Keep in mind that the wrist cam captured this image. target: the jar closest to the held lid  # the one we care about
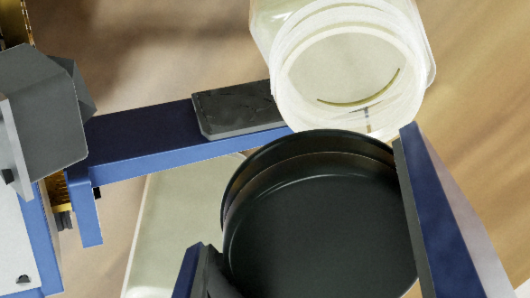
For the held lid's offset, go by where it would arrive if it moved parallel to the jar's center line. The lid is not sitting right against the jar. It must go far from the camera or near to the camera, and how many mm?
Near to the camera, by 5 mm.
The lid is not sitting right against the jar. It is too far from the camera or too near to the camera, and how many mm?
Too far from the camera, by 5 mm.
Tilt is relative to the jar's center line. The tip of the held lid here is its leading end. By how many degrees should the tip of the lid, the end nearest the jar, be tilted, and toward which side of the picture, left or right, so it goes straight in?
2° to the right
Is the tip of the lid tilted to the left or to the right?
The tip is tilted to the left.
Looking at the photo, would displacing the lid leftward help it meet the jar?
No
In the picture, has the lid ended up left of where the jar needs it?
Yes
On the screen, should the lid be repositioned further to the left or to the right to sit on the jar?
It should be repositioned further to the right.
